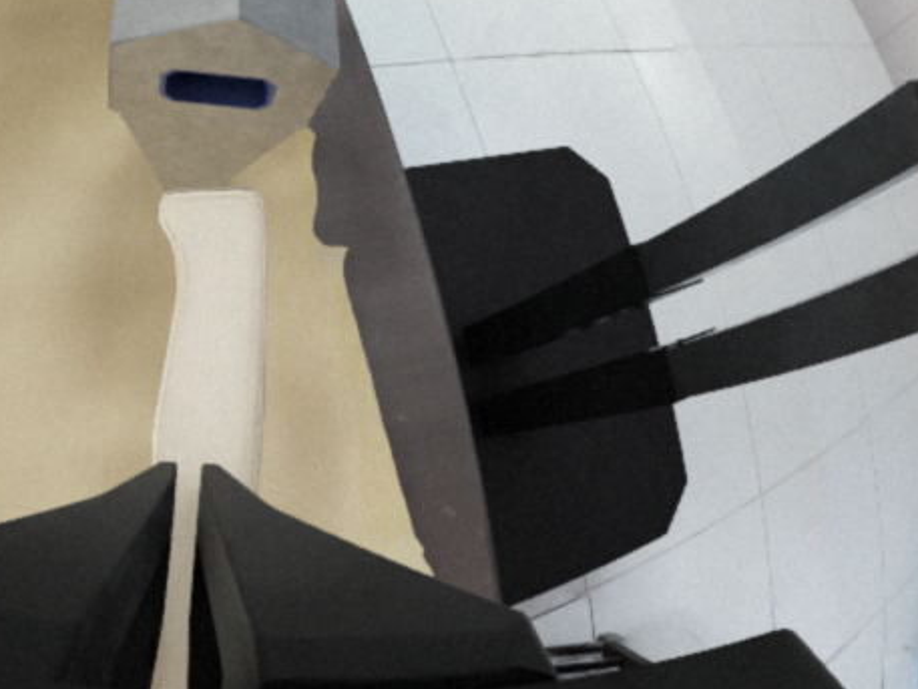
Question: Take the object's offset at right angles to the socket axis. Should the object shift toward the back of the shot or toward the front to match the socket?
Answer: Toward the back

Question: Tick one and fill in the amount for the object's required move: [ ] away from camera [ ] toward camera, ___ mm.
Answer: Away from camera, 3.3 mm

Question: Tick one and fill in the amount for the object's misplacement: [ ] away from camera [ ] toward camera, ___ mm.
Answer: Toward camera, 3.3 mm

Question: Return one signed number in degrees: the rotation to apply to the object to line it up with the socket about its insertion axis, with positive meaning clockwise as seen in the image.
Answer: 18

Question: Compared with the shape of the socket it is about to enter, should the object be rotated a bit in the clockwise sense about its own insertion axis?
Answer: Yes

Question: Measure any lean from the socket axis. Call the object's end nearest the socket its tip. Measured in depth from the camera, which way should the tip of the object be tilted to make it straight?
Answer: Toward the camera

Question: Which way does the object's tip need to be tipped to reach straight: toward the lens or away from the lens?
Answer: Toward the lens, by 7°.

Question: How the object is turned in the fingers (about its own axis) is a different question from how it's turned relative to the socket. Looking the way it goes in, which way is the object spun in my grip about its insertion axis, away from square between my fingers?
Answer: Counterclockwise

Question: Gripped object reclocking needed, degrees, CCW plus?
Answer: -10°
